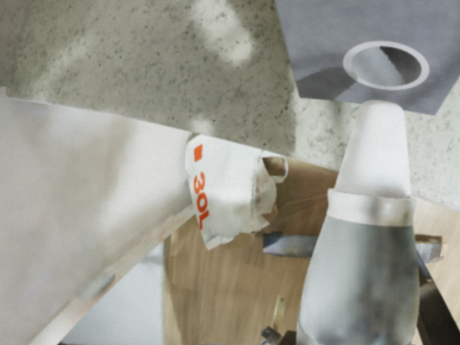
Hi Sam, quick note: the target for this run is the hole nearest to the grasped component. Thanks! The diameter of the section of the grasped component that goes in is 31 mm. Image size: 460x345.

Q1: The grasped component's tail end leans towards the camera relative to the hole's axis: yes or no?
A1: no
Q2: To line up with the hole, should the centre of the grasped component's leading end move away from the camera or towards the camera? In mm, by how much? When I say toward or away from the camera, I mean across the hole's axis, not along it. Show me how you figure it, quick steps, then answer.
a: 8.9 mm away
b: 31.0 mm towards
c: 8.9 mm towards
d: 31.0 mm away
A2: Leading end at (382, 103), hole at (386, 68)
Gap along the axis ≈ 24.5 mm
Pushed straight in, it lands at (386, 56)
Its miss has a component of 11.1 px towards the camera
Scale that way ≈ 1.25 px/mm
Offset = 11.1 / 1.25 = 8.9 mm
Final answer: a
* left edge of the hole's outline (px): (350, 64)
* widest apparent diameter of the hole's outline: 71 px
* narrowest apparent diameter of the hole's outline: 39 px
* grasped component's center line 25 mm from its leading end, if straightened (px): (376, 159)
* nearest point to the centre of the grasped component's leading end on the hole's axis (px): (381, 113)
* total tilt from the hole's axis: 16 degrees
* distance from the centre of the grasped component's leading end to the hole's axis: 8.9 mm
